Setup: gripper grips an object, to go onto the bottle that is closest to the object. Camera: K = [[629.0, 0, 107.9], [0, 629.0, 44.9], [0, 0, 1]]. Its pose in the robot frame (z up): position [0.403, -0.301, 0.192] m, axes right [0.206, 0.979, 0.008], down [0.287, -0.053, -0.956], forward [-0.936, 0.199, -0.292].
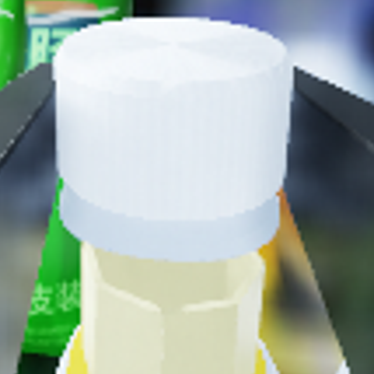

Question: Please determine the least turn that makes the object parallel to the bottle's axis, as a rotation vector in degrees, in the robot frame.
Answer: [-1, 1, 0]
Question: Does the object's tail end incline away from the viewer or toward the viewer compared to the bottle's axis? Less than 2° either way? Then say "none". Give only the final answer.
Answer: none
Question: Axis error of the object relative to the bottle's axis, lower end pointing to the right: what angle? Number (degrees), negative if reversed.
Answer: +0.8
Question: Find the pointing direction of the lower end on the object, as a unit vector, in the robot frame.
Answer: [0.01, 0.01, -1.00]
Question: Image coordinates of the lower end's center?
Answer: (168, 195)
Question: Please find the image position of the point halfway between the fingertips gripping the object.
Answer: (154, 93)
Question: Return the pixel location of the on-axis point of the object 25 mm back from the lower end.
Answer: (172, 52)
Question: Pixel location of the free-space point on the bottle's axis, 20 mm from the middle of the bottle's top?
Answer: (175, 147)
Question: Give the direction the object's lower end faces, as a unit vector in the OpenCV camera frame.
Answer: [0.00, 0.96, 0.28]
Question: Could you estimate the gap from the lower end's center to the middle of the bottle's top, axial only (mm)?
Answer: 11 mm
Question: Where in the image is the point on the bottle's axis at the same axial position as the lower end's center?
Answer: (173, 196)
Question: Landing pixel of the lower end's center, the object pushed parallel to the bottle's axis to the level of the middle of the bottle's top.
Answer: (166, 251)
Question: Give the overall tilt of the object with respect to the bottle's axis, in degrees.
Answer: 0.9°
